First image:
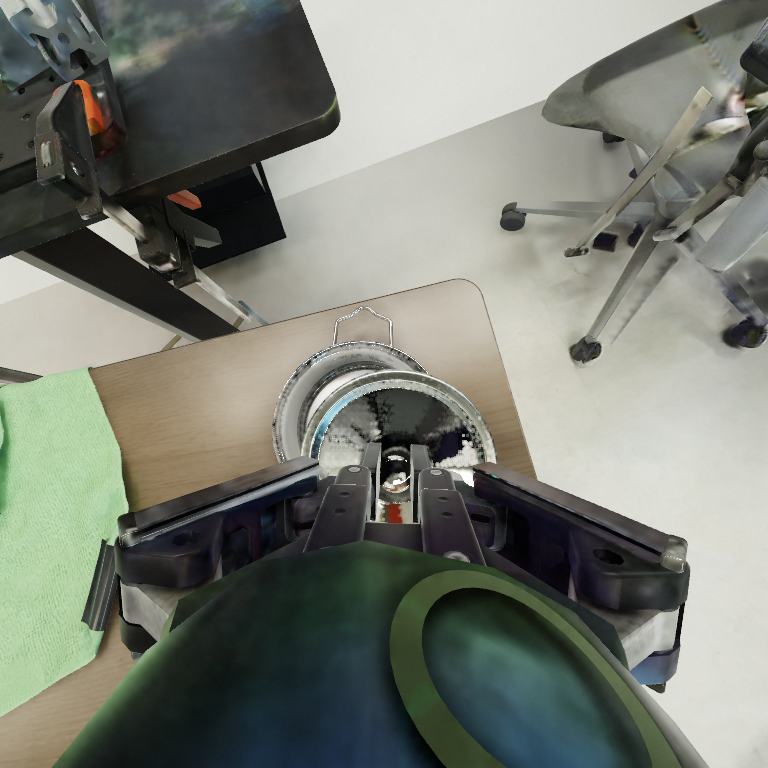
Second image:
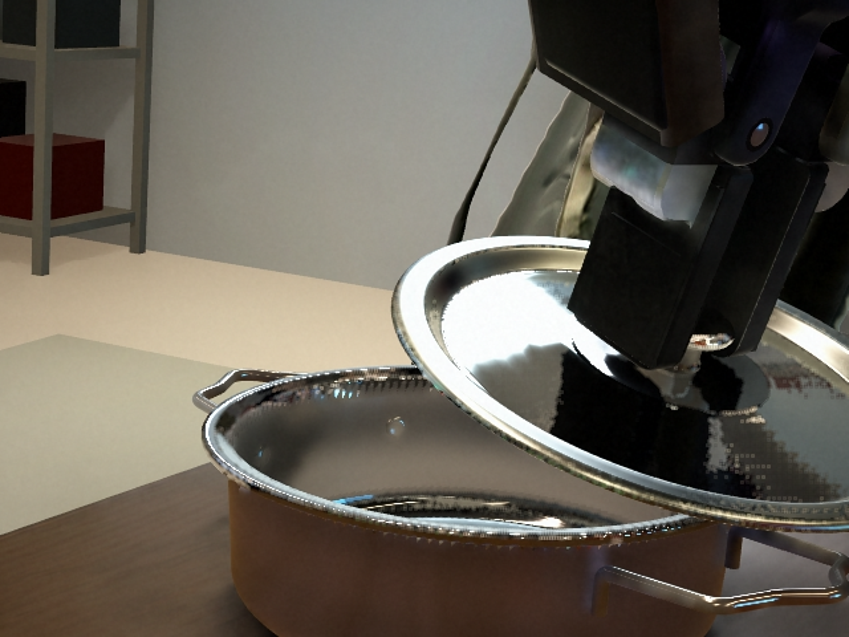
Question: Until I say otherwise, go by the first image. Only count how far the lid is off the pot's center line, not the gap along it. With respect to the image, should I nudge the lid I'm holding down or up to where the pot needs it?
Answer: up
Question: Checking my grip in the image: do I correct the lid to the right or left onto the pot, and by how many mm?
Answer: Left, 21.9 mm
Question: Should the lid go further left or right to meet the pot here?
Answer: left
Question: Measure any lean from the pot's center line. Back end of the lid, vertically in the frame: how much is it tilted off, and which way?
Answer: 16°, down
